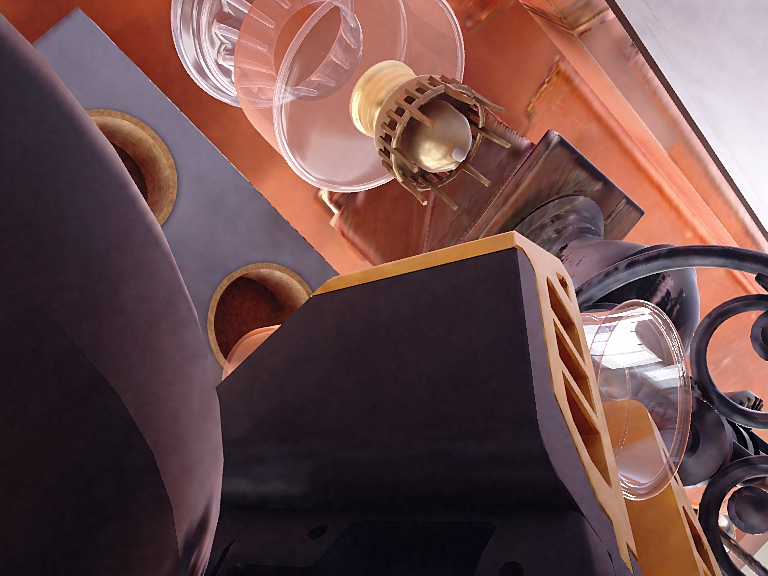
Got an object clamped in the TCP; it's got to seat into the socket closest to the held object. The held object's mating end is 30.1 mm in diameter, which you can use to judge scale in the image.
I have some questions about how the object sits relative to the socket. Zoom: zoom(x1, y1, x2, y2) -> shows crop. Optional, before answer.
zoom(0, 160, 400, 560)
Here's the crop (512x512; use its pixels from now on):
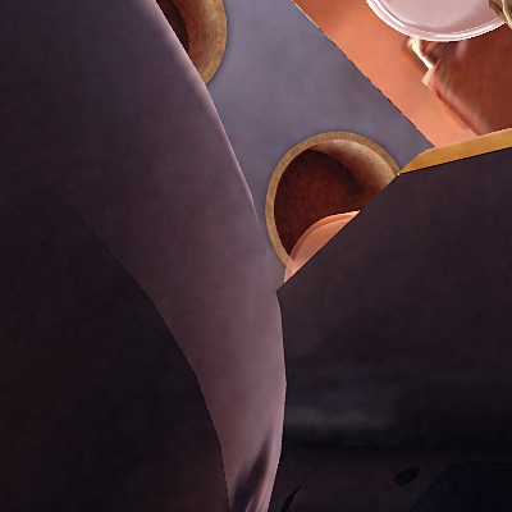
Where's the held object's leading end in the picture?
(343, 282)
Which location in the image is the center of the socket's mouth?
(341, 210)
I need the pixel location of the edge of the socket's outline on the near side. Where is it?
(273, 211)
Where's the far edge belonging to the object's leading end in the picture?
(398, 278)
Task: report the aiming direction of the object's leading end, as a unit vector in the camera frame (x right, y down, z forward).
[-0.68, 0.06, 0.73]
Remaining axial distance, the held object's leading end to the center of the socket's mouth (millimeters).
17.4 mm
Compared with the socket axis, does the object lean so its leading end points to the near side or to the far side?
near side
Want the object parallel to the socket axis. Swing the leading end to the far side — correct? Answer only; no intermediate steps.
yes
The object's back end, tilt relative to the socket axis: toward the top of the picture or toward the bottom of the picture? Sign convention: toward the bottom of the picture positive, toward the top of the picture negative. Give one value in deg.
1
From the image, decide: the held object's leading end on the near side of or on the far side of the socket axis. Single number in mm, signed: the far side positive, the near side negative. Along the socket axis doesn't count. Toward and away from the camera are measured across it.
-8.0
